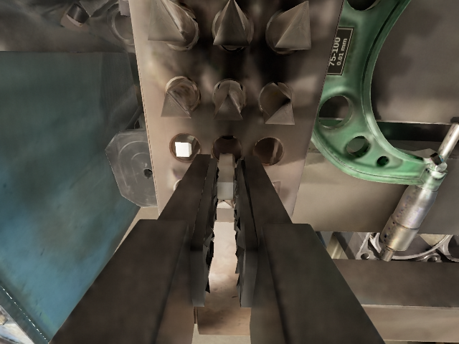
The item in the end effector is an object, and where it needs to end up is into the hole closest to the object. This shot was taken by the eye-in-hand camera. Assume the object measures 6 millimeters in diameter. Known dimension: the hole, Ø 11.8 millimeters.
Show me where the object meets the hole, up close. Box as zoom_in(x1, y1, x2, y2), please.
zoom_in(170, 130, 270, 230)
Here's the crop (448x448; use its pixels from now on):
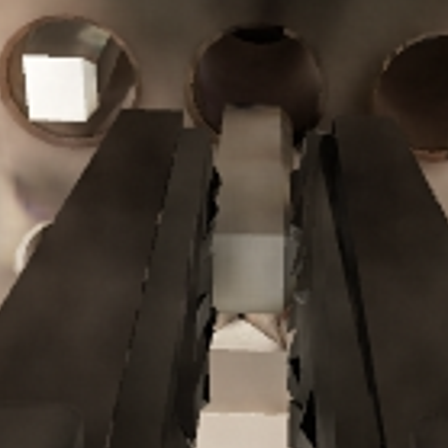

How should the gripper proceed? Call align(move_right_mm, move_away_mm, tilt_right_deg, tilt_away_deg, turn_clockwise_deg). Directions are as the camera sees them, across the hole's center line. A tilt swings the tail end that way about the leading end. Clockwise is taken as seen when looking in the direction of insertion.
align(-0.3, -3.9, 0, 5, 0)

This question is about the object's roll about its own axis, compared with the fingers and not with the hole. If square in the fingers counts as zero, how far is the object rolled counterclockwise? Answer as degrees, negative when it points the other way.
1
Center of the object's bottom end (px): (257, 134)
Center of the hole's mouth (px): (256, 91)
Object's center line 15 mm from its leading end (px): (255, 202)
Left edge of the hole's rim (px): (189, 88)
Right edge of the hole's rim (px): (322, 94)
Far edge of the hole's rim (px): (253, 150)
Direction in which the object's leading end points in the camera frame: [0.00, -0.40, 0.91]
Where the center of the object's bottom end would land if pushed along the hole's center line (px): (257, 130)
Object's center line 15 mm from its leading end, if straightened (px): (254, 217)
